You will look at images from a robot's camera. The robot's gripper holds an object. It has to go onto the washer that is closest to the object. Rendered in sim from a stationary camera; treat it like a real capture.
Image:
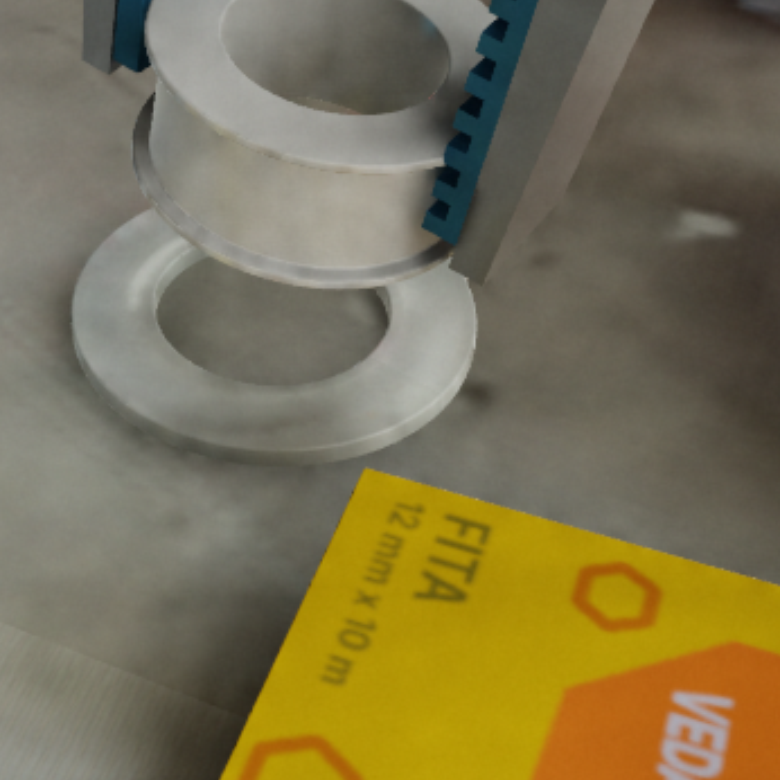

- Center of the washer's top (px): (272, 301)
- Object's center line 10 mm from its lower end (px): (325, 87)
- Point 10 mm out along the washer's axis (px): (272, 239)
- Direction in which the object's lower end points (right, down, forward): [-0.11, 0.70, 0.71]
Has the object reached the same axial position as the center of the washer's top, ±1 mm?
No
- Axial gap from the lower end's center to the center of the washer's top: 33 mm
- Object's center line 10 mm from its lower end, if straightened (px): (309, 81)
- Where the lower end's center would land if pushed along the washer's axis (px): (302, 395)
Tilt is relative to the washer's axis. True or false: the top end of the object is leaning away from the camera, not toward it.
False
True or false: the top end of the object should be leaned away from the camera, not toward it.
True
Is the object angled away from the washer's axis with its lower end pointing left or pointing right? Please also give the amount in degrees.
8.7° left
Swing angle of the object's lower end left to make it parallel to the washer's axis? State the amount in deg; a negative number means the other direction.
-8.7
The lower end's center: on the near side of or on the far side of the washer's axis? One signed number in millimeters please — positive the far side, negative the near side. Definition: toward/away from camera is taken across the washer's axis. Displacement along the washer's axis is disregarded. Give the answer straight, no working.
-17
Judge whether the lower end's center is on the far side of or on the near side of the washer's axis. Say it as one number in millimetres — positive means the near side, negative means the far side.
+17
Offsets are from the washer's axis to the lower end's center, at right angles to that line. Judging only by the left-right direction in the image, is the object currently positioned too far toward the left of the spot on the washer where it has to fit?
No
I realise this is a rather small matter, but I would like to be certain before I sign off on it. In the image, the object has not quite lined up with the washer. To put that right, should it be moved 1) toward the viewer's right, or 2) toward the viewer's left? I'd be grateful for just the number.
2
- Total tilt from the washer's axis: 9.8°
